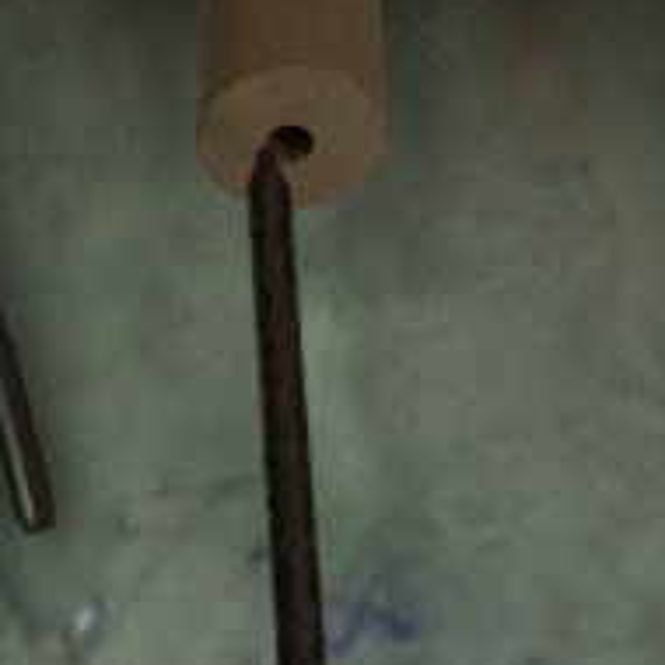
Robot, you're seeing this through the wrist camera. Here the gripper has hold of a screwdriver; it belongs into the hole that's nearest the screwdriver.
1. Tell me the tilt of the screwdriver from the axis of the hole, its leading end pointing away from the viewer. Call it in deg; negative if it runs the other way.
1

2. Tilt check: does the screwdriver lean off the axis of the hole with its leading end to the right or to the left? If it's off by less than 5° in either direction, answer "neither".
neither

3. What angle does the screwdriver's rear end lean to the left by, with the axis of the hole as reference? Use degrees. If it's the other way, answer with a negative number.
-3

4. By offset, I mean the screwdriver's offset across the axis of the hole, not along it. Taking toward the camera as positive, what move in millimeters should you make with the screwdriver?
-4 mm

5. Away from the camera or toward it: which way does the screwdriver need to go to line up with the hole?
away
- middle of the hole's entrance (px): (289, 144)
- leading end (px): (265, 151)
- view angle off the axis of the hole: 47°
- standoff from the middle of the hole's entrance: 5 mm
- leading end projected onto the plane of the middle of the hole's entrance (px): (265, 116)
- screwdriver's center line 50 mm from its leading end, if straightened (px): (264, 533)
